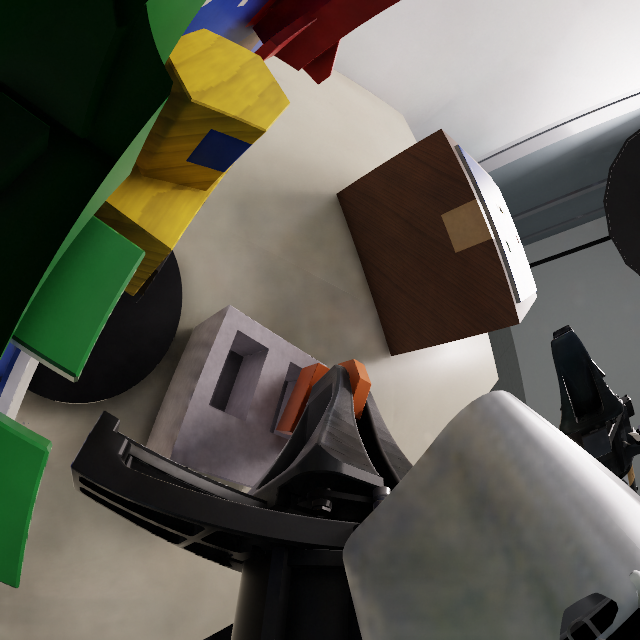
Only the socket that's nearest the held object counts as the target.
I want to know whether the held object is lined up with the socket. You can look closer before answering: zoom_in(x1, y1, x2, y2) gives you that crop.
zoom_in(230, 280, 450, 500)
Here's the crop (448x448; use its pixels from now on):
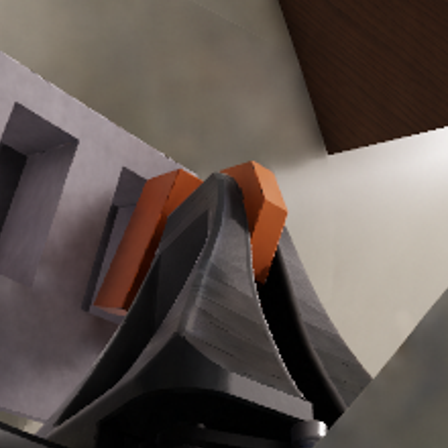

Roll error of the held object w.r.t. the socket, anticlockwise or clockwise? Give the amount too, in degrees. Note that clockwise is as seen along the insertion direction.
clockwise, 5°

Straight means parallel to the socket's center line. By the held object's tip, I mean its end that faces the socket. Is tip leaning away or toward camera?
away

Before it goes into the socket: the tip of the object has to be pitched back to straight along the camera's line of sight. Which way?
Toward the lens

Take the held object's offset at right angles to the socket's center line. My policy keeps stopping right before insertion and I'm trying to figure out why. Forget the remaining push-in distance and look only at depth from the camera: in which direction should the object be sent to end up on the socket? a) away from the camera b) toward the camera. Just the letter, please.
b

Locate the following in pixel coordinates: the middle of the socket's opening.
(131, 249)

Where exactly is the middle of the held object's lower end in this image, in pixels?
(147, 254)

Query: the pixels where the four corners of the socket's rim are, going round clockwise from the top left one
(122, 165), (176, 196), (141, 333), (80, 309)

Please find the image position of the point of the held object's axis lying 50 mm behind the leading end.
(241, 244)

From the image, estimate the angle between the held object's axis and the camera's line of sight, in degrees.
24°

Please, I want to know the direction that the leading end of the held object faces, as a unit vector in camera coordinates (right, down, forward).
[-0.46, 0.28, 0.85]

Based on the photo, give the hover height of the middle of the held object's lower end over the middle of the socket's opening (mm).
4.8 mm

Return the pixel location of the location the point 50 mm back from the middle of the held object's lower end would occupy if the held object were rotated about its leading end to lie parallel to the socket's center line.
(285, 239)

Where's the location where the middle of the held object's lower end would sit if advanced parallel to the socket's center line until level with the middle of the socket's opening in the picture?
(136, 255)
